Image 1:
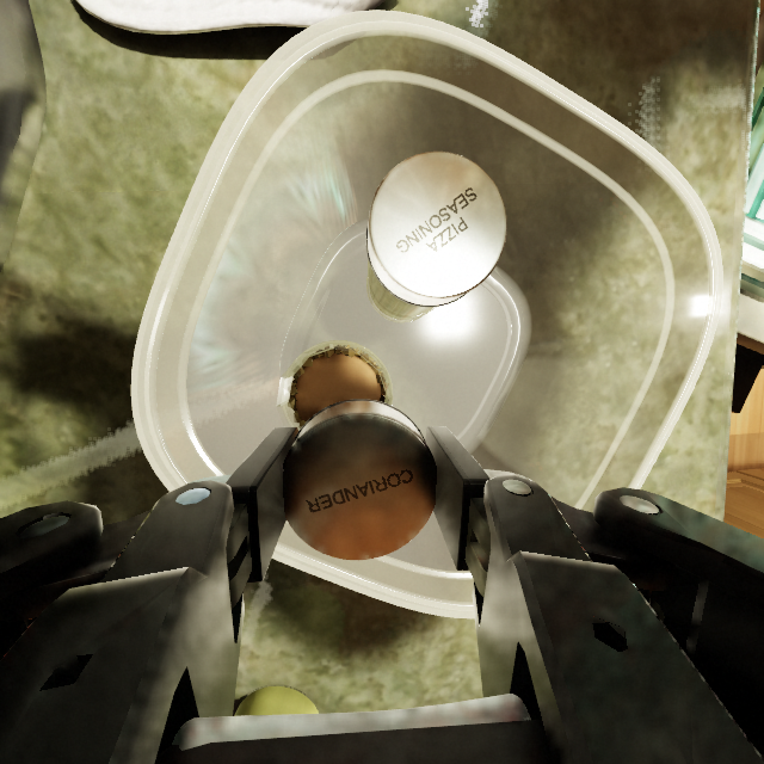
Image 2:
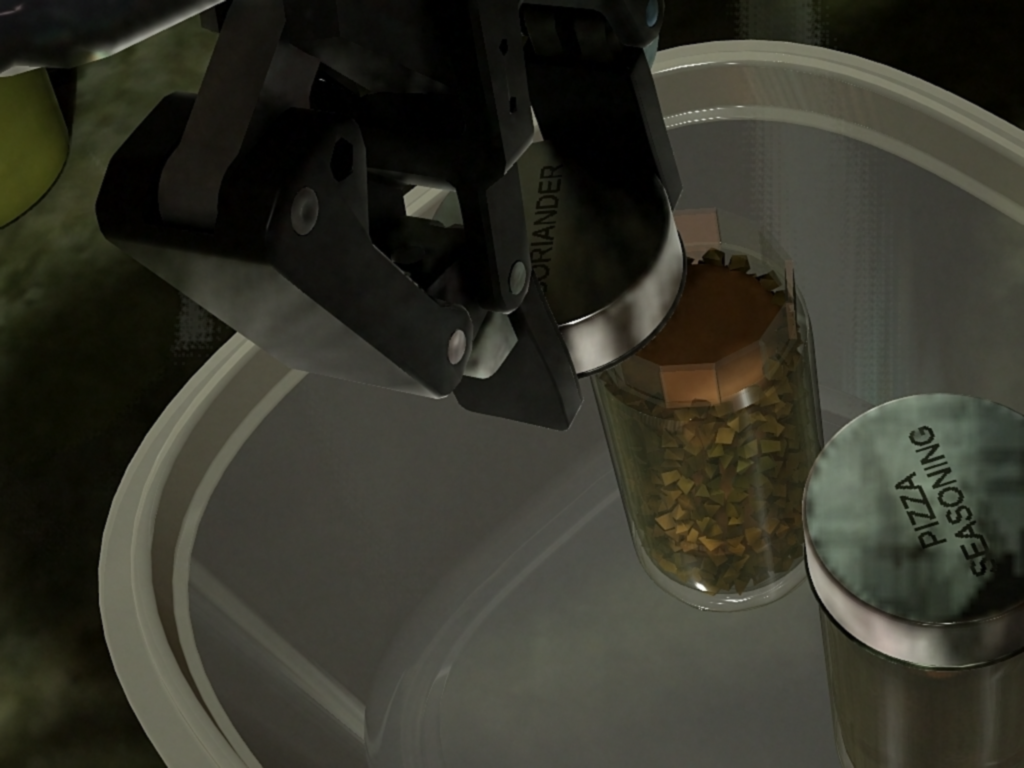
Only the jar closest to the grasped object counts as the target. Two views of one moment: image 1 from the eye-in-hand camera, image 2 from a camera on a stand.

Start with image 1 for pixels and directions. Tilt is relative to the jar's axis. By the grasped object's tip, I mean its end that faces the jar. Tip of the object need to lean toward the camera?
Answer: No

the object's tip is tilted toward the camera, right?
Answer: yes

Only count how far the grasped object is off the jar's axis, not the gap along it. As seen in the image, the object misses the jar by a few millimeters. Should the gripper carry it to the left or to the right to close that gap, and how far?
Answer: To the left, 11.8 mm

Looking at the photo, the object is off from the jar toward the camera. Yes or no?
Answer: No

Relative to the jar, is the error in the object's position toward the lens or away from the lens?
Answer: Away from the lens
